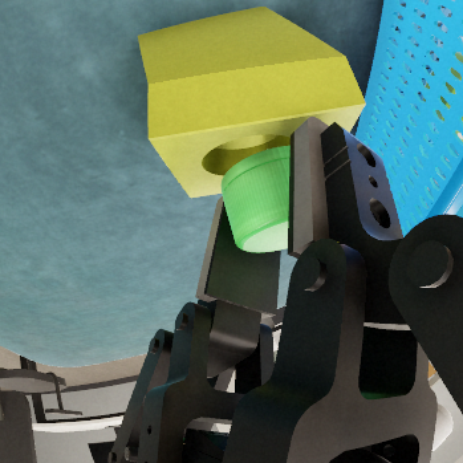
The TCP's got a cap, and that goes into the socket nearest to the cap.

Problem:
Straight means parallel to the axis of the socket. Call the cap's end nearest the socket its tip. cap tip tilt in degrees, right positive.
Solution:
-3
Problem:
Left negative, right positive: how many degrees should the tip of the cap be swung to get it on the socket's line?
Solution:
3°
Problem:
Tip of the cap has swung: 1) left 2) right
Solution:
1
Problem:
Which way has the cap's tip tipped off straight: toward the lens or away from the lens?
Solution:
Away from the lens, by 9°.
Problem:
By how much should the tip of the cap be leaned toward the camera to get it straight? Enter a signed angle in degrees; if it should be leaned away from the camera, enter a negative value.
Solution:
9°
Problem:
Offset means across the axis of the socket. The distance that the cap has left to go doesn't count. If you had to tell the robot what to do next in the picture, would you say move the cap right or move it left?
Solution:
I'd say move it left.
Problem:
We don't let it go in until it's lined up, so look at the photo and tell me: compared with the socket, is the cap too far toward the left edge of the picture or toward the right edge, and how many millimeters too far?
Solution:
Toward the right edge, 5.5 mm
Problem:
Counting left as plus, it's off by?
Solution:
-5.5 mm
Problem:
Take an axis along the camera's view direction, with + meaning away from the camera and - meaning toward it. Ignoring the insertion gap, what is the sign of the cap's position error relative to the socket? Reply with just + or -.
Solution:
-
